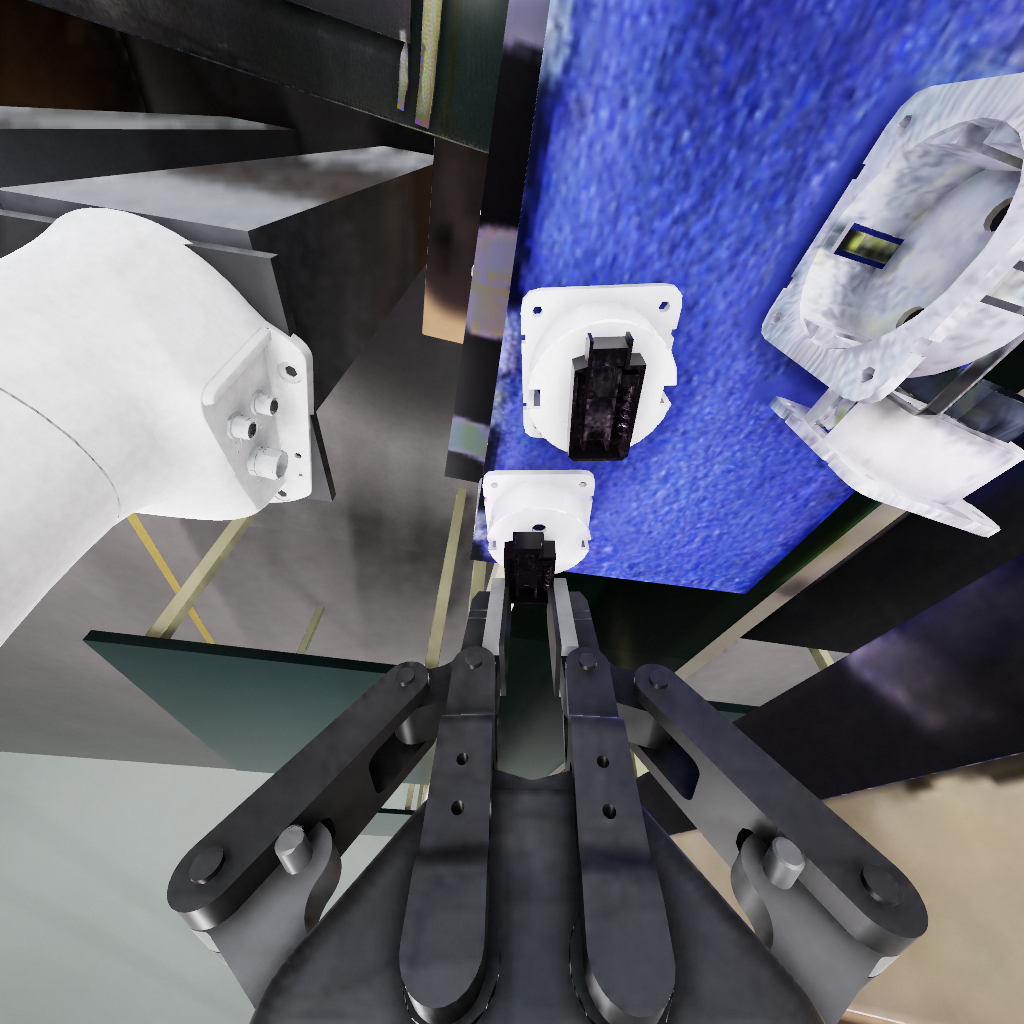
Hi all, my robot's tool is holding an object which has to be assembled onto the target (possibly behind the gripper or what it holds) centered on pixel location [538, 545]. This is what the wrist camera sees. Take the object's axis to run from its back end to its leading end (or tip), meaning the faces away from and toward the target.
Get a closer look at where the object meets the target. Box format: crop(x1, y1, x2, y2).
crop(410, 400, 650, 640)
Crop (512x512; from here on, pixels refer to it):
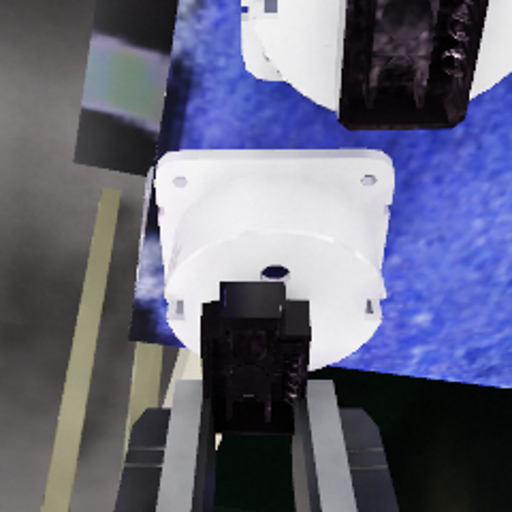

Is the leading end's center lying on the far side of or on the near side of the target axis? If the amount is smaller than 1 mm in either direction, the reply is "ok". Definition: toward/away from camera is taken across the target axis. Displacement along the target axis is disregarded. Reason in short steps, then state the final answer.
Leading end at (254, 346), target at (274, 310)
Gap along the axis ≈ 12.2 mm
Pushed straight on, it lands at (253, 293)
Its miss has a component of 17.1 px to the near side
Scale that way ≈ 3.55 px/mm
Offset = 17.1 / 3.55 = 4.8 mm
Final answer: Near side

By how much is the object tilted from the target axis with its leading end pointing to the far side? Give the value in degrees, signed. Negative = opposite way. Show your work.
If it were straight, the object would be seen about 52° from end-on
It's seen about 52° from end-on
Its back end leans 52 - 52 = 0°
Final answer: 0
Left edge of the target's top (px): (163, 312)
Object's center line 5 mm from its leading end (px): (254, 369)
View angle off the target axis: 49°
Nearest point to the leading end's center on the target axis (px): (276, 362)
